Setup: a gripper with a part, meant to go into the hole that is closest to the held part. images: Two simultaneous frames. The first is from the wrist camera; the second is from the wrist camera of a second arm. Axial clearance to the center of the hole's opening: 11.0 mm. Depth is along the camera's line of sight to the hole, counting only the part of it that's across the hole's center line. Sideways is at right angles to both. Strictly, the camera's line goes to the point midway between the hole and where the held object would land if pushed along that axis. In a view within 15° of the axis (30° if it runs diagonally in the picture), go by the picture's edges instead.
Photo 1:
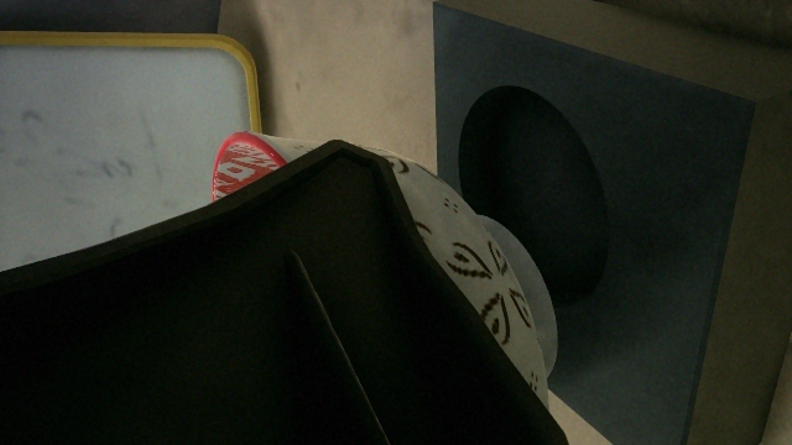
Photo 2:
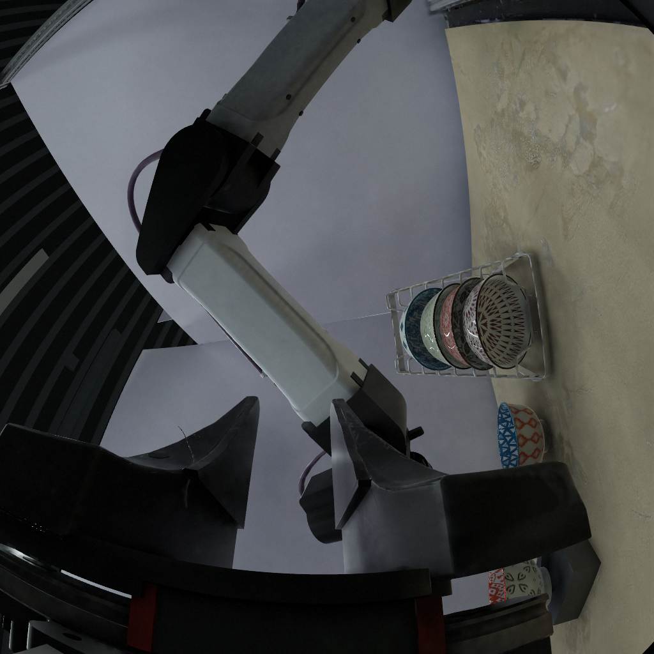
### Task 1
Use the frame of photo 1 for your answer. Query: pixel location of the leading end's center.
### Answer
[499, 299]
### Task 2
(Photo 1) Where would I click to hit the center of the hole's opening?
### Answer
[524, 199]
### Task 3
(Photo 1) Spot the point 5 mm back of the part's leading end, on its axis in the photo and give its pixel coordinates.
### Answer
[484, 305]
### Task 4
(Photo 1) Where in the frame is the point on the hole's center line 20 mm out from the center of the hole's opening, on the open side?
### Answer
[462, 221]
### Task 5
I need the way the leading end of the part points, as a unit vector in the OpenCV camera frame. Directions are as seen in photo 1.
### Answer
[0.86, -0.28, 0.42]
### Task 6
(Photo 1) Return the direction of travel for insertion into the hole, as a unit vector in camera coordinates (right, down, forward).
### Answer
[0.86, -0.29, 0.42]
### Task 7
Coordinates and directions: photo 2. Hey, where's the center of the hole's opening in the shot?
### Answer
[548, 571]
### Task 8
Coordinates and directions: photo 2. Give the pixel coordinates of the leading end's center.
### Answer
[545, 586]
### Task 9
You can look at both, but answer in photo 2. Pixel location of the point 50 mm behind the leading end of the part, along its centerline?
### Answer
[503, 595]
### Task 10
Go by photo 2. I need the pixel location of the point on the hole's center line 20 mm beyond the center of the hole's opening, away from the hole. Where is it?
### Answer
[532, 575]
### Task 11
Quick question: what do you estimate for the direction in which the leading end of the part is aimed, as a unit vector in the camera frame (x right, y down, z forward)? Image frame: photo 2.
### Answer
[0.95, -0.16, -0.26]
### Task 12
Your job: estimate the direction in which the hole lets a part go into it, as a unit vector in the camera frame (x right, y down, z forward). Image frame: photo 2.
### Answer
[0.96, -0.15, -0.25]
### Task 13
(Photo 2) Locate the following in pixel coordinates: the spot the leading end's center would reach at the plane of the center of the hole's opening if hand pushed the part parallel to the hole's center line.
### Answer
[554, 583]
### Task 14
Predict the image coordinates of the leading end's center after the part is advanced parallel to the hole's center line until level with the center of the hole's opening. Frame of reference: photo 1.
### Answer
[530, 286]
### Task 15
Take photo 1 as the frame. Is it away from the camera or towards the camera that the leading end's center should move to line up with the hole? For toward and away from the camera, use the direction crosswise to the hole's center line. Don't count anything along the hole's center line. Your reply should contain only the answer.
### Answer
Towards
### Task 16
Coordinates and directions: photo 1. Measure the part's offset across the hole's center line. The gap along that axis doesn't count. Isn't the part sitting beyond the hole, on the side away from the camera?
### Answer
Yes
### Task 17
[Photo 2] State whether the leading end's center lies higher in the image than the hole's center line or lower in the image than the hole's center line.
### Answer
Lower
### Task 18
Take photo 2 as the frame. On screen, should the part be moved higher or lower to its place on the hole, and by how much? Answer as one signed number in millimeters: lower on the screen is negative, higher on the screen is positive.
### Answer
+17.6 mm
